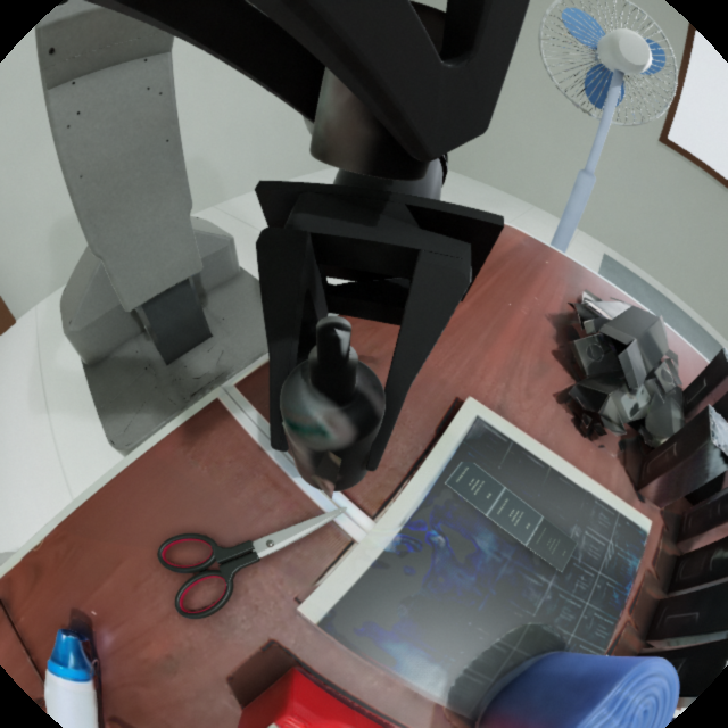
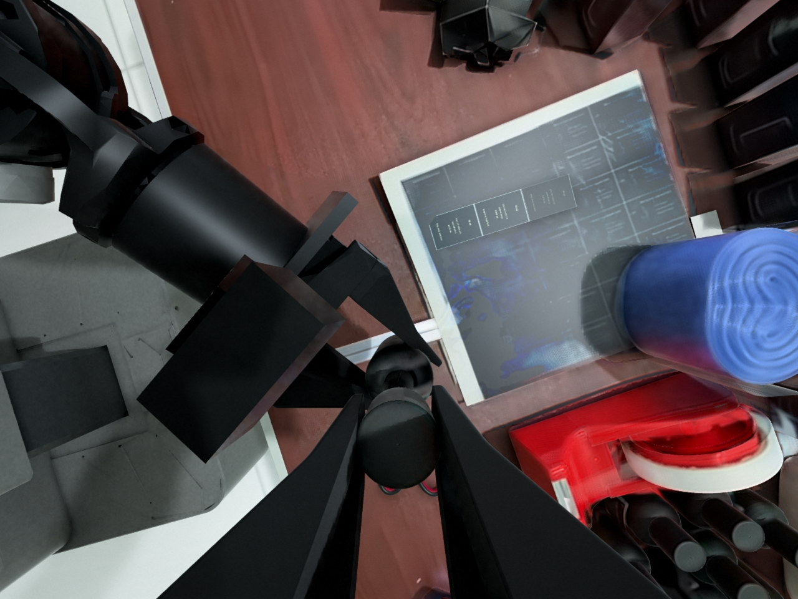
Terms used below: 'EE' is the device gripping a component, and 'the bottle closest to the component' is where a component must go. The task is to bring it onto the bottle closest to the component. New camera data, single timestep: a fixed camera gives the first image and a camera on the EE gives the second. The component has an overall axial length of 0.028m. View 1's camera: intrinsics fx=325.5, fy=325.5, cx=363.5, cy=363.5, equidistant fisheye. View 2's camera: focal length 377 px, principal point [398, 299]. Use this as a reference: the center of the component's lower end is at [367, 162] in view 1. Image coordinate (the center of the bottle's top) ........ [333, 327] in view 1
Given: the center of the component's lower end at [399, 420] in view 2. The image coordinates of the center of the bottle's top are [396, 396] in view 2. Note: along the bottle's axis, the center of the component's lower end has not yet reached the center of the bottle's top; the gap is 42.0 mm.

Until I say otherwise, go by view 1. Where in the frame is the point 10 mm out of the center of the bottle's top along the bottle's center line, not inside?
[333, 296]
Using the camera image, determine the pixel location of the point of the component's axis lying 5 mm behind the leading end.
[374, 136]
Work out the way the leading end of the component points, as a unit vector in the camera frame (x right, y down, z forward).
[-0.21, 0.65, 0.73]
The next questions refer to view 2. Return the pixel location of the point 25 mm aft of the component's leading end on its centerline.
[398, 441]
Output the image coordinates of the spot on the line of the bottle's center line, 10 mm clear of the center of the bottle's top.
[395, 403]
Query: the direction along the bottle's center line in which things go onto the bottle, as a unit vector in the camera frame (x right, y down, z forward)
[0.05, -0.03, 1.00]
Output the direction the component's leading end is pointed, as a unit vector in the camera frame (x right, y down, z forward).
[0.01, 0.12, 0.99]
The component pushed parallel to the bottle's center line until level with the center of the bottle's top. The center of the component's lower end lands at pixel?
[403, 385]
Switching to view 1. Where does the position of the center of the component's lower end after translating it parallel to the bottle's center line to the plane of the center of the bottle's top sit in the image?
[355, 329]
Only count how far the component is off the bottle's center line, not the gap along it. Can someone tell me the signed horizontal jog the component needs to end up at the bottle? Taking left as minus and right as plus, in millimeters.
-5.5 mm
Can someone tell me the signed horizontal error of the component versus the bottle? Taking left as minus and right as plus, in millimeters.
+5.5 mm
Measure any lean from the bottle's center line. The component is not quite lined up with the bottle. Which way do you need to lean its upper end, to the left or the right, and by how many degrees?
To the left, 8°
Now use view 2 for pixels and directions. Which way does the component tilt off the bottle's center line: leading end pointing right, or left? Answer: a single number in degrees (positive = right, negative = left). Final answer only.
-1
